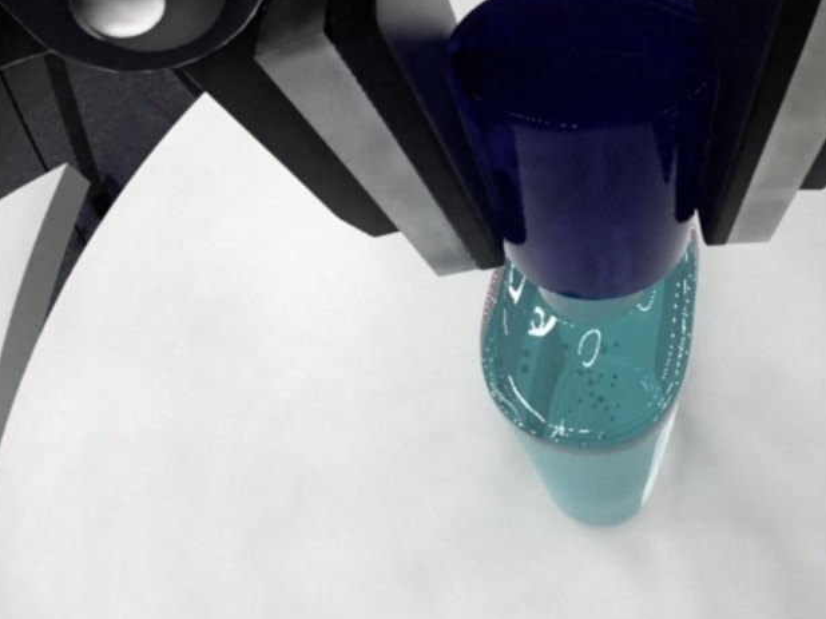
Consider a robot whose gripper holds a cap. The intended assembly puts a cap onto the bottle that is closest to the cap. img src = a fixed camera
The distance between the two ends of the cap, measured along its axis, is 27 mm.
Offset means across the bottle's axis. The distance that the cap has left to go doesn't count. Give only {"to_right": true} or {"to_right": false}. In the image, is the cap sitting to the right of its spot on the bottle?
{"to_right": true}
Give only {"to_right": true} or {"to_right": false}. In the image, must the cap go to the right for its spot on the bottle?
{"to_right": false}
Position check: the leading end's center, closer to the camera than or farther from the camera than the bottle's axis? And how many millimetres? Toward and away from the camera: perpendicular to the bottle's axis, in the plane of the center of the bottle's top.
1.9 mm closer
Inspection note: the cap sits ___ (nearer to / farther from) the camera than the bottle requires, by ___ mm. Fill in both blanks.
Nearer to, 1.9 mm
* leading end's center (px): (595, 220)
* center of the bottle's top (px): (592, 273)
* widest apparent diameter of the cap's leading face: 190 px
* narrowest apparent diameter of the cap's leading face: 149 px
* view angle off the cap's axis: 36.7°
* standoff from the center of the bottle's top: 15.1 mm
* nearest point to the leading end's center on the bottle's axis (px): (587, 208)
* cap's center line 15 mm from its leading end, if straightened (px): (588, 131)
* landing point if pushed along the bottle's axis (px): (598, 284)
